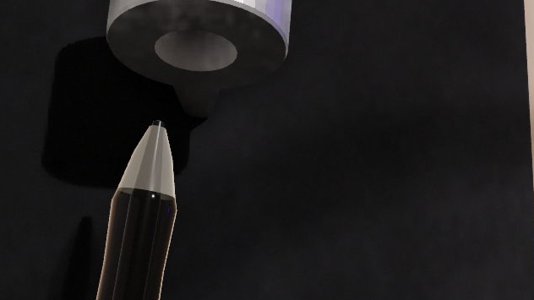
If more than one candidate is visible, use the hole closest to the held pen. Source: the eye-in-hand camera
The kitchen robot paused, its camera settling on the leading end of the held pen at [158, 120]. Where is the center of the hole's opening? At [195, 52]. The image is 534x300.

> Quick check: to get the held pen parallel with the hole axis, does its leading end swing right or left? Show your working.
Leading end at [158, 120]
30 mm back along its center line: [130, 286]
If it were straight, that would be at [140, 288]
The difference has a component of 10.4 px left
At about 5.81 px/mm, that's 10.4 / 5.81 = 1.8 mm
Its rear end leans asin(1.8 / 30) = 3° that way, so its leading end points right
Final answer: Left
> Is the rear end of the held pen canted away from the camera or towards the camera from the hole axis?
Away
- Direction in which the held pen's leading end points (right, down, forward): [0.16, -0.98, 0.08]
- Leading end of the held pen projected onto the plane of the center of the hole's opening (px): [167, 46]
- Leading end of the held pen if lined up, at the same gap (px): [188, 124]
